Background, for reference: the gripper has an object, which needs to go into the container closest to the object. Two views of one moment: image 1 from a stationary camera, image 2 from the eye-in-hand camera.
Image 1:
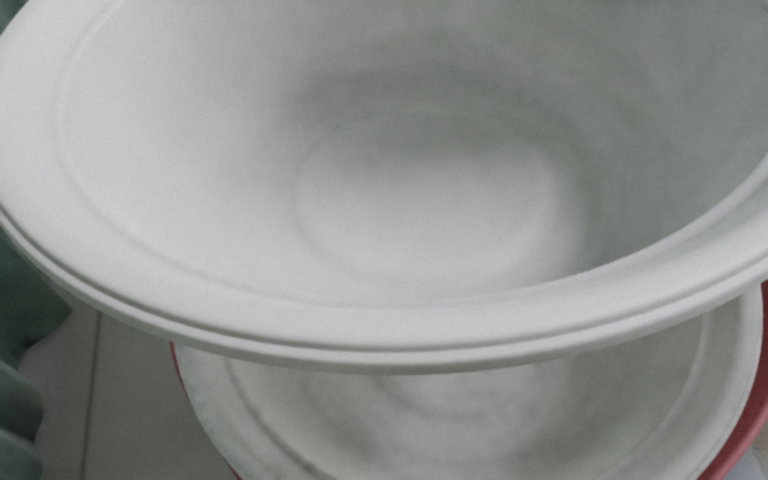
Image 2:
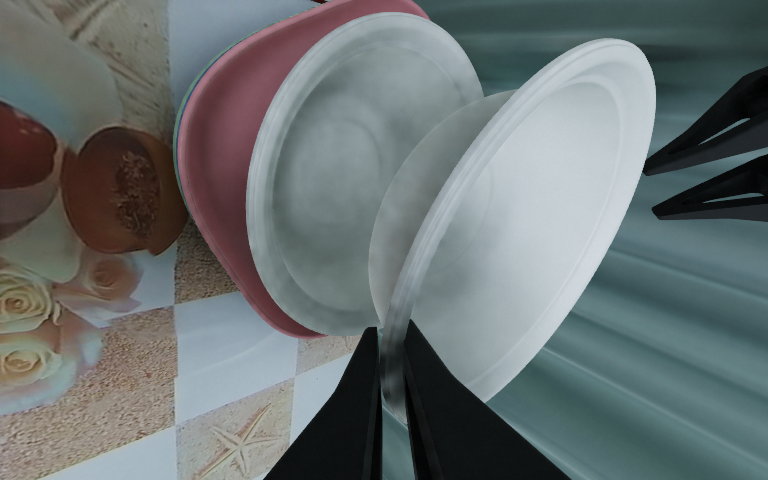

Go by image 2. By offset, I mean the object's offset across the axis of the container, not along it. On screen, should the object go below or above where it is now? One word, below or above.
above
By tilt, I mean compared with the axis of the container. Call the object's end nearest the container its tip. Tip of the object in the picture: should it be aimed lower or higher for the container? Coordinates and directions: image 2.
lower
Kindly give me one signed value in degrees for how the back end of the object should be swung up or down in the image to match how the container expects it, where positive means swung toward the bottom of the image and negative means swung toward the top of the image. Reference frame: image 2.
-8°
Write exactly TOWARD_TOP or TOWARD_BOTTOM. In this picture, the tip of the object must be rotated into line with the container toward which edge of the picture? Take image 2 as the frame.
TOWARD_BOTTOM
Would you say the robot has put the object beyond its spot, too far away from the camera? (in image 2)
Yes
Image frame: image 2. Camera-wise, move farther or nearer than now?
Nearer
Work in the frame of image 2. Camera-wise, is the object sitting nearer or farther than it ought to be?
farther
